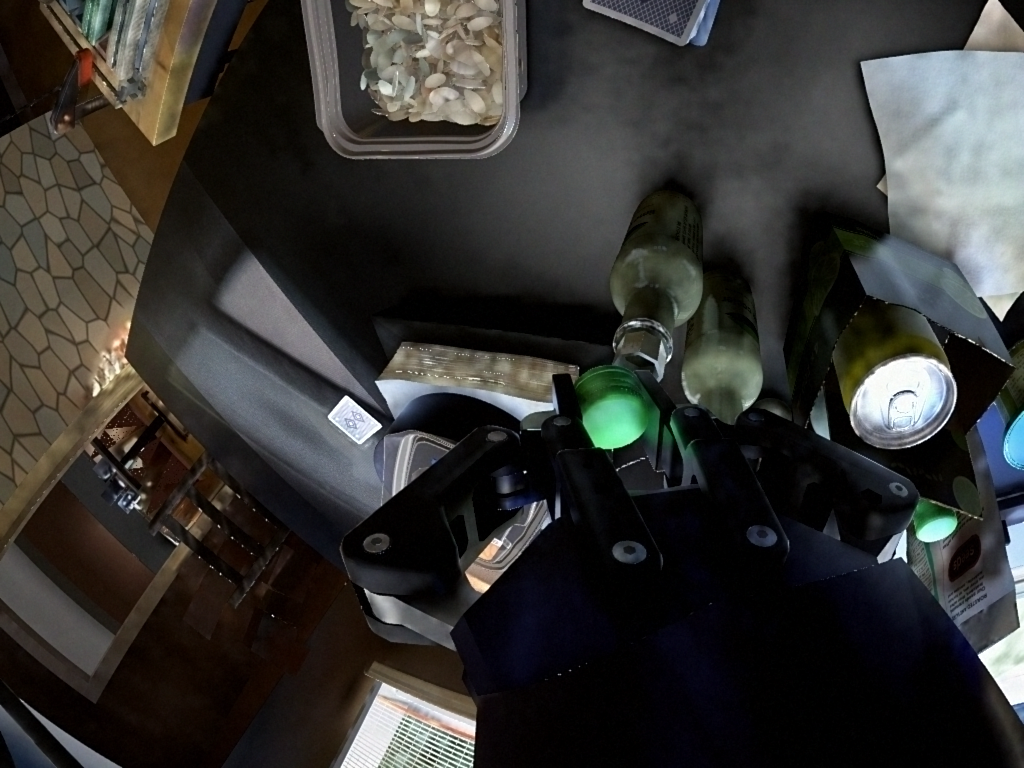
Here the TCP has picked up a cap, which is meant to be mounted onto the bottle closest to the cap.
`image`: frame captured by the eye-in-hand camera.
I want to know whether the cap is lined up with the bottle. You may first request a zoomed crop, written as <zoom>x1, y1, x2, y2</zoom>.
<zoom>530, 320, 710, 500</zoom>
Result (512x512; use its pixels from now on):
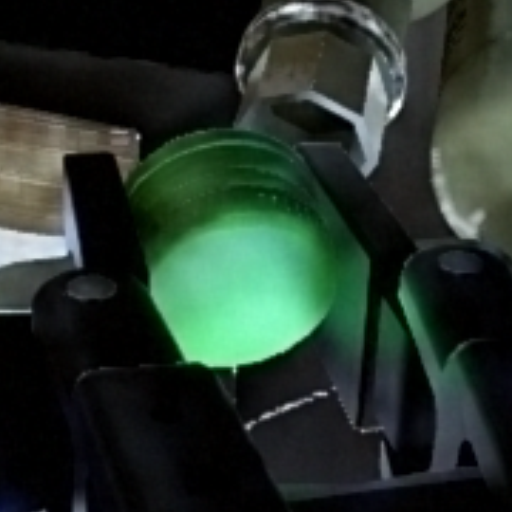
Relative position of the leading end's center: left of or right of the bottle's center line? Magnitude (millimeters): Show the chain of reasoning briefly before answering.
Leading end at (213, 202), bottle at (304, 149)
Gap along the axis ≈ 18.5 mm
Pushed straight on, it lands at (241, 112)
Its miss has a component of 70.2 px left
Scale that way ≈ 7.27 px/mm
Offset = 70.2 / 7.27 = 9.7 mm
So: Left, 9.7 mm
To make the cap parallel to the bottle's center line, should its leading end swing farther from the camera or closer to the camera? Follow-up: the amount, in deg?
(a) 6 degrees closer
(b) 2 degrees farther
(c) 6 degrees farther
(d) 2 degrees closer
a
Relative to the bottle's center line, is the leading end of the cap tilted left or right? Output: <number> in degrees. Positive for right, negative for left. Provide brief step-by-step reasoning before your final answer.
Leading end at (213, 202)
10 mm back along its center line: (226, 256)
If it were straight, that would be at (196, 258)
The difference has a component of 29.2 px right
At about 8.28 px/mm, that's 29.2 / 8.28 = 3.5 mm
Its rear end leans asin(3.5 / 10) = 20° that way, so its leading end points left
So: -20
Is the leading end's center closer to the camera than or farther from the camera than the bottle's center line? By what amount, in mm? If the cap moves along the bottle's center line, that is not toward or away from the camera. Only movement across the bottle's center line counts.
Closer, 3.4 mm
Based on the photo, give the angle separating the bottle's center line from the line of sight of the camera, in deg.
41 degrees
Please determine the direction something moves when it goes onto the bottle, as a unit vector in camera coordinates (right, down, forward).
[0.35, -0.65, 0.67]
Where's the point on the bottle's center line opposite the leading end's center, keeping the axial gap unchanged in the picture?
(281, 242)
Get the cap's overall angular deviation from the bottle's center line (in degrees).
22 degrees
